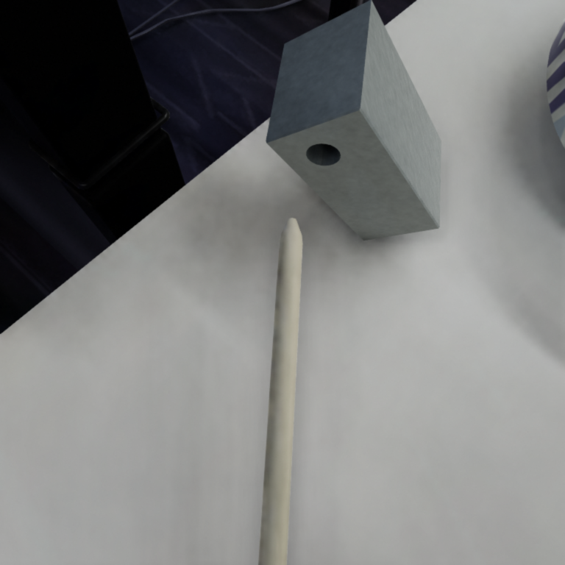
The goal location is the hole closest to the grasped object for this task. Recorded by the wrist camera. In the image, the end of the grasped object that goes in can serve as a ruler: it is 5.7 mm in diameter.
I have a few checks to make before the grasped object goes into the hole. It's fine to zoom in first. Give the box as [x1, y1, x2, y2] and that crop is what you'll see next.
[210, 100, 420, 310]
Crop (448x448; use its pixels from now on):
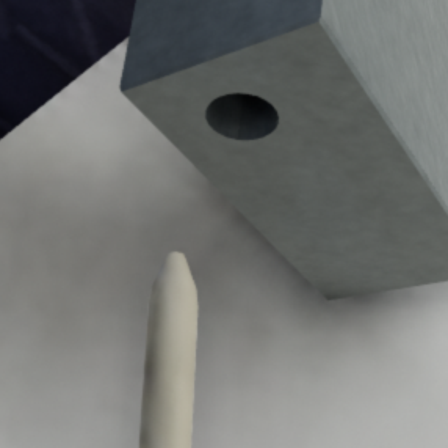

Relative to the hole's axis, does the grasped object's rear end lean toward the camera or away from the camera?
Away

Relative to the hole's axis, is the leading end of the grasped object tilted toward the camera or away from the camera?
Toward

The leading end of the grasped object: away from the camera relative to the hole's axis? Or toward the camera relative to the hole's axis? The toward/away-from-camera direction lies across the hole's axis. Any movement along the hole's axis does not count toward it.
Away

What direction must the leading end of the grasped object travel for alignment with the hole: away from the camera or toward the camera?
Toward

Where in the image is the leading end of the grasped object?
[175, 255]

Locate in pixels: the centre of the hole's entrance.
[241, 117]

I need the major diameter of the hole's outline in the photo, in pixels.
74 px

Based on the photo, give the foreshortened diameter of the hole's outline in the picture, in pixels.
47 px

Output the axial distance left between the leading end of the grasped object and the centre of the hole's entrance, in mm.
16.4 mm

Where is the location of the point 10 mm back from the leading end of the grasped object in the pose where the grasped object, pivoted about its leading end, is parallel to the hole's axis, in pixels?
[163, 335]

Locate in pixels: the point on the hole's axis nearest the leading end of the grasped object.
[225, 241]

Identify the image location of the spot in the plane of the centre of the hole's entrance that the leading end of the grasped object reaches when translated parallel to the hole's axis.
[194, 135]

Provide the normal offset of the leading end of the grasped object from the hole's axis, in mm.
6.9 mm
